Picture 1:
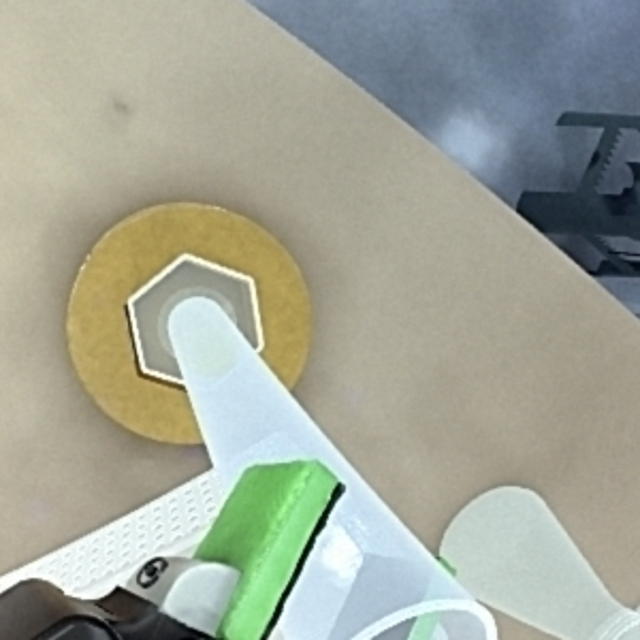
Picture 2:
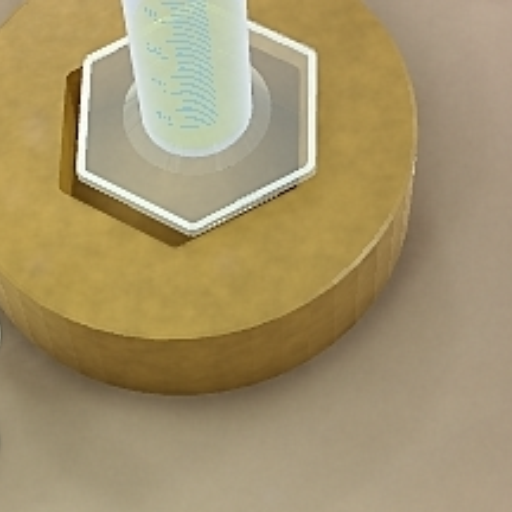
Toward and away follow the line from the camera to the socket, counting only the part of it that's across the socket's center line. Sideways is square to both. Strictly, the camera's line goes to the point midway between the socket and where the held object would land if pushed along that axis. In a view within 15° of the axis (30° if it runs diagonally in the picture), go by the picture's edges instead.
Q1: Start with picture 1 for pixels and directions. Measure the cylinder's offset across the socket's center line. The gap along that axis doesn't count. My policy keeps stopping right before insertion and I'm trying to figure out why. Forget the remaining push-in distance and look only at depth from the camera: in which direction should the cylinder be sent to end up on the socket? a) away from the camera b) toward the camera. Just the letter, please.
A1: a
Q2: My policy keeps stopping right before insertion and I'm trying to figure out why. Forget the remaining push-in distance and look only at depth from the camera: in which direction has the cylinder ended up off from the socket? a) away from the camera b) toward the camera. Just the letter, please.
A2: b
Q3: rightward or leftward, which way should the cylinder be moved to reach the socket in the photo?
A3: leftward
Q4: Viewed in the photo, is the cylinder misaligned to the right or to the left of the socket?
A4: Right
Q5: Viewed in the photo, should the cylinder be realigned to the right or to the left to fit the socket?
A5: Left
